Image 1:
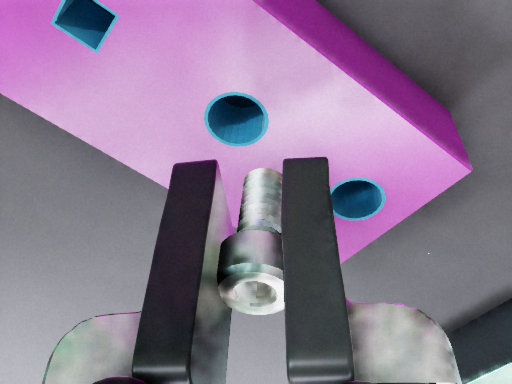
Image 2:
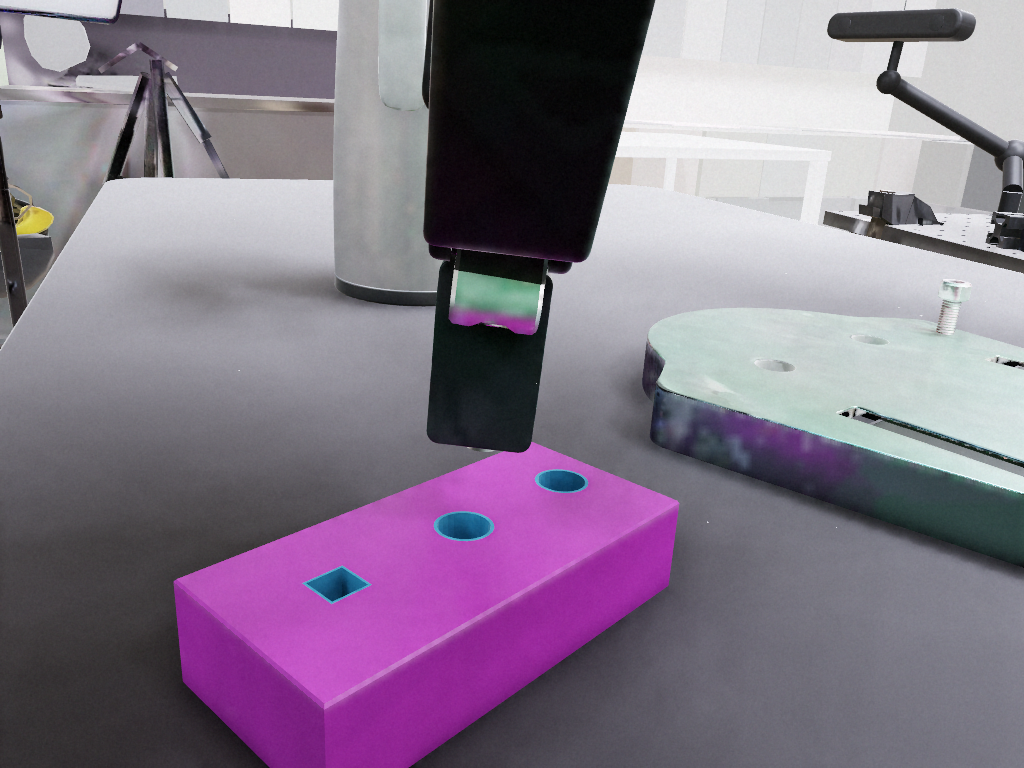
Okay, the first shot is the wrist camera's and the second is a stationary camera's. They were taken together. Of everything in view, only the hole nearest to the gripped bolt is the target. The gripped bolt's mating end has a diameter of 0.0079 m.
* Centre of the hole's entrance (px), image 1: (236, 120)
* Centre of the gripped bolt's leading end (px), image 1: (265, 184)
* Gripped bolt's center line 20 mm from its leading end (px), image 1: (256, 274)
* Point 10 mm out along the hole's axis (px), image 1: (231, 149)
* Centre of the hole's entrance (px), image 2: (464, 525)
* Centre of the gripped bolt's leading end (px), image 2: (481, 444)
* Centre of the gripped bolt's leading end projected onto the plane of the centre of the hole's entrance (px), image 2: (478, 512)
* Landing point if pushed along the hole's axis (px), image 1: (269, 131)
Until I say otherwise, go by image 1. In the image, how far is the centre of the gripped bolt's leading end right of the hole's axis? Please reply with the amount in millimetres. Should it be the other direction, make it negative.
7.0
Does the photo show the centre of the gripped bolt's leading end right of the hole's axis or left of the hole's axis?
Right
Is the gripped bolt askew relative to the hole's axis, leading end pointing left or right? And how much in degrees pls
Right, 0.5 degrees
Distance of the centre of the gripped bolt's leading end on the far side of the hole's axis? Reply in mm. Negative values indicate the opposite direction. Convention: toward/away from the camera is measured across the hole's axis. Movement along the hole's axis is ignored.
1.6
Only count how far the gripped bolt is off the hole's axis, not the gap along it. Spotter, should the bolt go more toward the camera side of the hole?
Yes
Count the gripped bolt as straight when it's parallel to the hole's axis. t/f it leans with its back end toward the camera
false
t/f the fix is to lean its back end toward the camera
true
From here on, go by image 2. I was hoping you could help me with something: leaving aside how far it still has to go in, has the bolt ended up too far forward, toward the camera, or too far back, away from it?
back
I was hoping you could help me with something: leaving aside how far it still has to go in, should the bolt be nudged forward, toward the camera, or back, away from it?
forward
